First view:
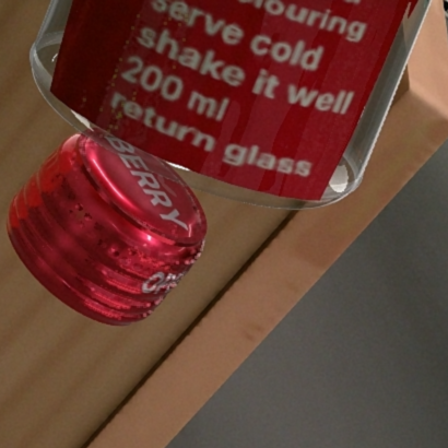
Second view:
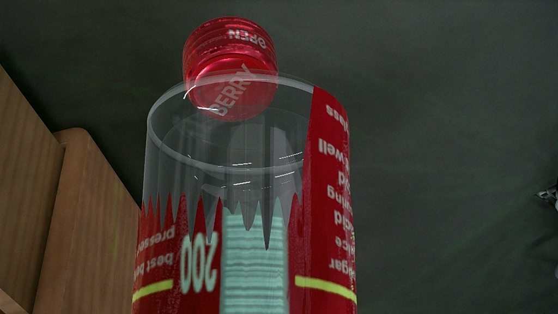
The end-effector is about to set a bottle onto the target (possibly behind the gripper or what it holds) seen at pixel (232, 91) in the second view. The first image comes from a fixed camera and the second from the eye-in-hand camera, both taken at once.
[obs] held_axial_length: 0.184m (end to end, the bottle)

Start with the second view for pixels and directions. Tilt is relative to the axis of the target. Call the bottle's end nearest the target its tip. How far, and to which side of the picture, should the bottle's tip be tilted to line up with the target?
5.7° to the left
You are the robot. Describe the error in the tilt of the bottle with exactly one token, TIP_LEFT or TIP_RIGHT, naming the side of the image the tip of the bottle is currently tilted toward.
TIP_RIGHT
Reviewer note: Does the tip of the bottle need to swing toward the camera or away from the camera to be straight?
The tip needs to swing 18.0° away from the camera.
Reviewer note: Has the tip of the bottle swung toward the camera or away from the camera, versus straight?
The tip has swung 18.0° toward the camera.
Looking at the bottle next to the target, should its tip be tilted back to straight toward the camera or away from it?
Its tip should be tilted back away from the camera.
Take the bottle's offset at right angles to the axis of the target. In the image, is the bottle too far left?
No
